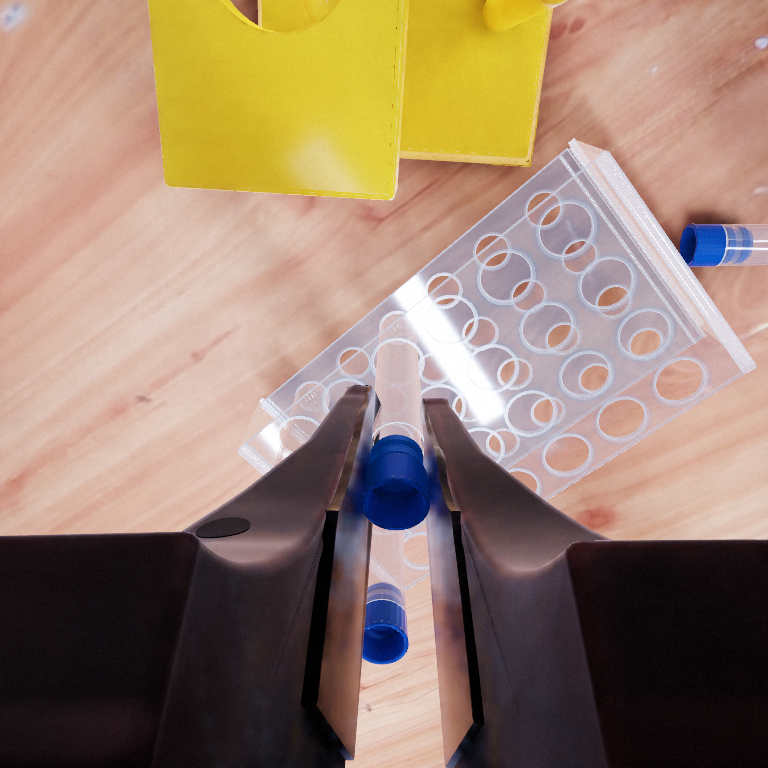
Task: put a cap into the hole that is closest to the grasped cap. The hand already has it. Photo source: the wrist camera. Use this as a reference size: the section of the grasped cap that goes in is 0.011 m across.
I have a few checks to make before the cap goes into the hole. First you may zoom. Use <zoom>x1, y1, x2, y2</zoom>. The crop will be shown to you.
<zoom>320, 390, 460, 530</zoom>
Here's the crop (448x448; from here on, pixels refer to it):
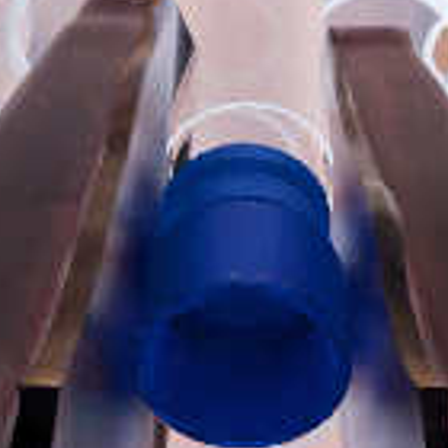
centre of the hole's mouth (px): [247, 180]
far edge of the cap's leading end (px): [243, 265]
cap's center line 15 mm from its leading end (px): [242, 350]
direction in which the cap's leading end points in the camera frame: [0.03, -0.50, 0.86]
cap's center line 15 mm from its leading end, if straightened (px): [242, 334]
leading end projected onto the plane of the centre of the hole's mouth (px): [245, 173]
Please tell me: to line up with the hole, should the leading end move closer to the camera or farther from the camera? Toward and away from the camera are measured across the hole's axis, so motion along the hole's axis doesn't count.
farther
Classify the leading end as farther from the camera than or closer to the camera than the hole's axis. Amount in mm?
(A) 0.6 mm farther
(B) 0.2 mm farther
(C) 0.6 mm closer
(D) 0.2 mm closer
C
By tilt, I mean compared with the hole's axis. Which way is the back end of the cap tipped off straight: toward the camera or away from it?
The back end is tipped away from the camera.
